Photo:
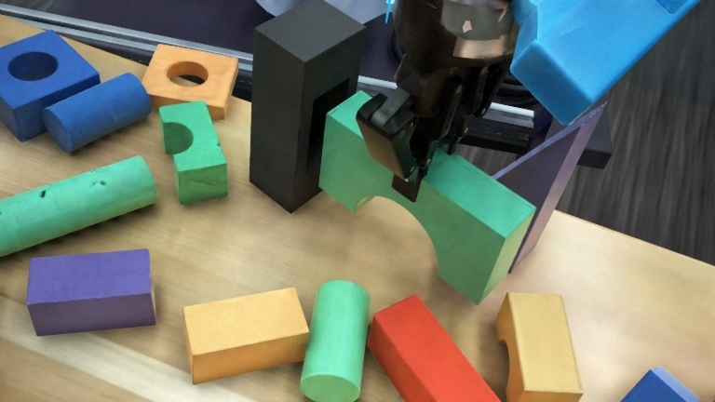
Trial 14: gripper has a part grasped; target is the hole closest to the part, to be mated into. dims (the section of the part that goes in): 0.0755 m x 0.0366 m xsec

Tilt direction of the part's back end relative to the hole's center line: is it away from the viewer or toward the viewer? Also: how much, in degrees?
0°
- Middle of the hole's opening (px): (326, 128)
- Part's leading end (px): (338, 139)
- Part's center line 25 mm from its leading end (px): (363, 157)
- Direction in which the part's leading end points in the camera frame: [-0.74, -0.55, 0.38]
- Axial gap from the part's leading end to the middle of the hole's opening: 12.1 mm
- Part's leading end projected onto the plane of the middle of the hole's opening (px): (326, 131)
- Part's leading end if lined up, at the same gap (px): (338, 137)
